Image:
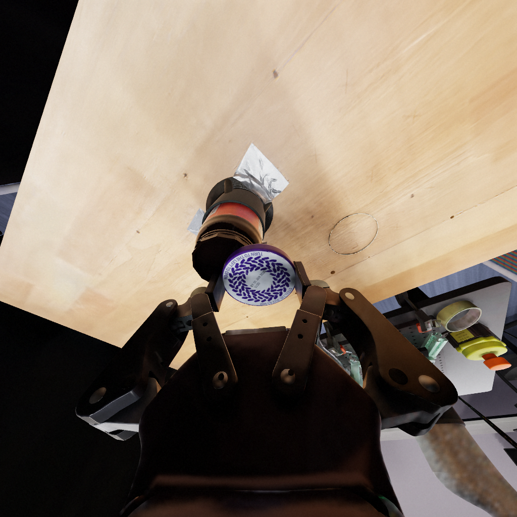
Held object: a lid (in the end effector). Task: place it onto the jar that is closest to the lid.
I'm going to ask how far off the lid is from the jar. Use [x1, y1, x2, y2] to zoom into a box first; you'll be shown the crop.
[140, 180, 350, 390]
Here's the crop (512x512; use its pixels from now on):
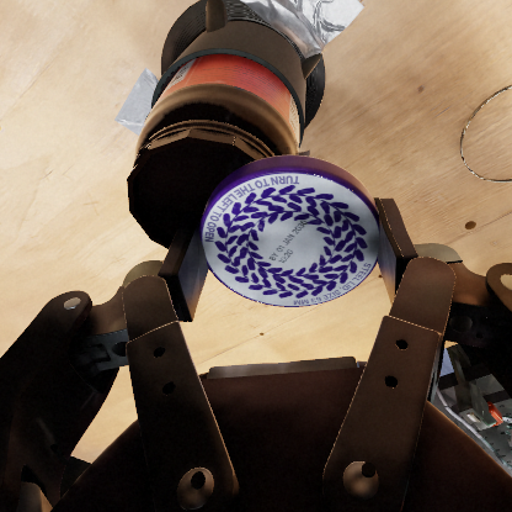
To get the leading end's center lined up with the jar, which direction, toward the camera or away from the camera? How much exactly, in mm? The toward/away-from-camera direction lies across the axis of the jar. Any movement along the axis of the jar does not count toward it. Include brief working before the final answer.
Leading end at [290, 230], jar at [205, 207]
Gap along the axis ≈ 4.9 mm
Pushed straight on, it lands at [291, 221]
Its miss has a component of 1.7 px away from the camera
Scale that way ≈ 2.01 px/mm
Offset = 1.7 / 2.01 = 0.8 mm
So: toward, 0.8 mm
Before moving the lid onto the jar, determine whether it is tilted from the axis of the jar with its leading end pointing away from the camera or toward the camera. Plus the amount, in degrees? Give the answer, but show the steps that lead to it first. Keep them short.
If it were straight, the lid would be seen about 41° from end-on
It's seen about 40° from end-on
Its back end leans 41 - 40 = 1° toward the camera, so its leading end points away from the camera
So: away, 1°
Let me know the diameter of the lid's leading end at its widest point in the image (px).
175 px
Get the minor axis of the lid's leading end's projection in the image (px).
135 px
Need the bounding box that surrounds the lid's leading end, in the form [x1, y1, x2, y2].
[204, 153, 378, 289]
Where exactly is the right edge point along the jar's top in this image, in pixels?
[283, 218]
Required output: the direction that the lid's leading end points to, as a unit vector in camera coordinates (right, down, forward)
[0.01, -0.57, 0.82]
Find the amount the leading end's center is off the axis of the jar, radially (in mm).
33.0 mm
